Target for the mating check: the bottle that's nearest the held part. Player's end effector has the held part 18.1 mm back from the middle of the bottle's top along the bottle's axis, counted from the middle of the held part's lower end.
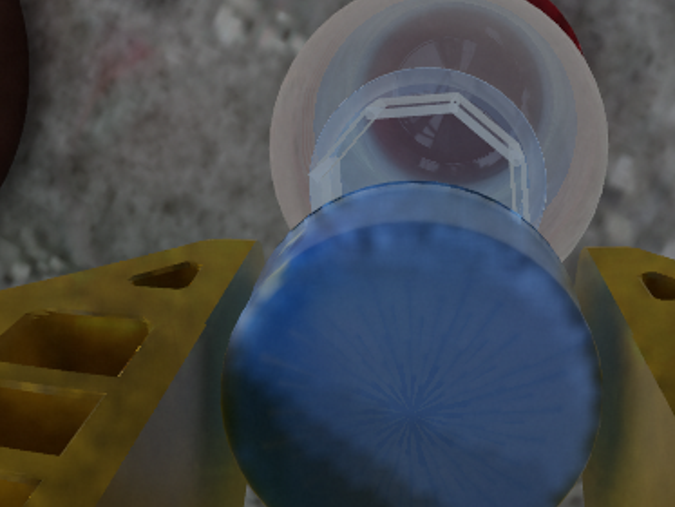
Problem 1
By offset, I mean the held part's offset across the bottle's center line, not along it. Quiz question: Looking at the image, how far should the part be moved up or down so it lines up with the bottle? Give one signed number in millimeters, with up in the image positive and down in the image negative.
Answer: +9 mm

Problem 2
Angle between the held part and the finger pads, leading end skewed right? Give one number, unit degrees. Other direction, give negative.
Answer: 0

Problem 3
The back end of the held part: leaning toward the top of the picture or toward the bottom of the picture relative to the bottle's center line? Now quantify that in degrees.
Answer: Down, 1°

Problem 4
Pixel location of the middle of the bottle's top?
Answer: [419, 212]

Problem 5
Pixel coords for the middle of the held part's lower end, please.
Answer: [413, 339]

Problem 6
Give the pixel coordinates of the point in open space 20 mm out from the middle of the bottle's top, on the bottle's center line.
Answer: [407, 250]

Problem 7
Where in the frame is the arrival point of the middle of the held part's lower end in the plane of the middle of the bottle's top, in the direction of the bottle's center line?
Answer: [423, 292]

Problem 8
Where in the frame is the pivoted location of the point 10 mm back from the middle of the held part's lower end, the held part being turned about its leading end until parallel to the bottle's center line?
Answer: [406, 373]
